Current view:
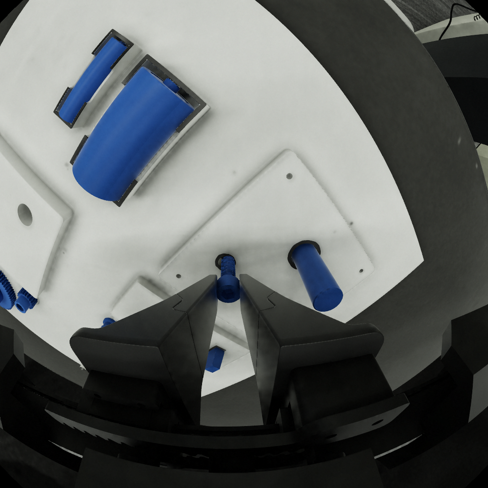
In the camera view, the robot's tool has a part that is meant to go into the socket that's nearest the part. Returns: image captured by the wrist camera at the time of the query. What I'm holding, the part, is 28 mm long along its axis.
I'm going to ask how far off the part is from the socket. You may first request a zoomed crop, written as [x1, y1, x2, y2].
[170, 220, 270, 320]
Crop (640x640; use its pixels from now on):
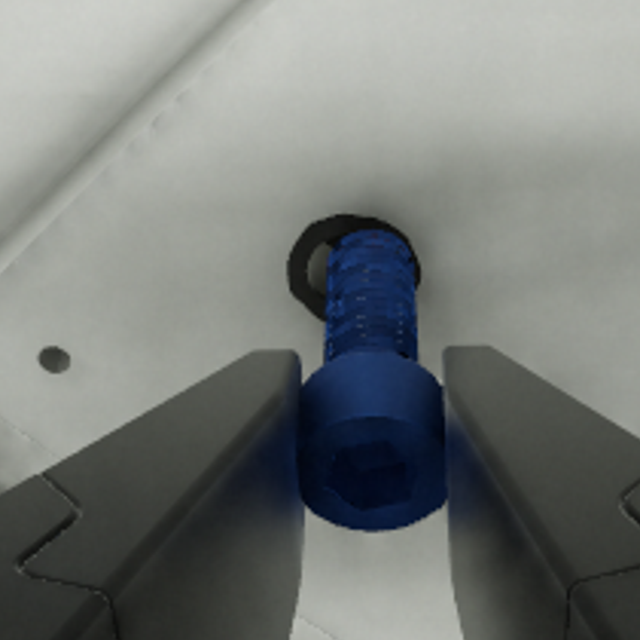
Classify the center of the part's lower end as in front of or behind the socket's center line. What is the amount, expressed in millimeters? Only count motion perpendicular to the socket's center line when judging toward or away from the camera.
In front, 2 mm
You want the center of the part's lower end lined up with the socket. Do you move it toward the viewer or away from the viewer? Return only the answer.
Away
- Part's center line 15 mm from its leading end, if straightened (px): (372,365)
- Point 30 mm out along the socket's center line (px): (354,489)
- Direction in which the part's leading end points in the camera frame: [-0.06, -0.52, 0.85]
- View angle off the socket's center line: 35 degrees
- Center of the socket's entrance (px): (353,271)
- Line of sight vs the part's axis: 36 degrees
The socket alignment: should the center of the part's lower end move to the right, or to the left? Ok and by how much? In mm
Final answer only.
Left, 2 mm
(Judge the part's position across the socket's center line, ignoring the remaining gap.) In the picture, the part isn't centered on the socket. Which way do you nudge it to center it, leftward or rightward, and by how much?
Leftward, 2 mm
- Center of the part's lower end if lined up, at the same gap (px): (353,283)
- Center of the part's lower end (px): (370,265)
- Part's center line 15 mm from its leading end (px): (371,369)
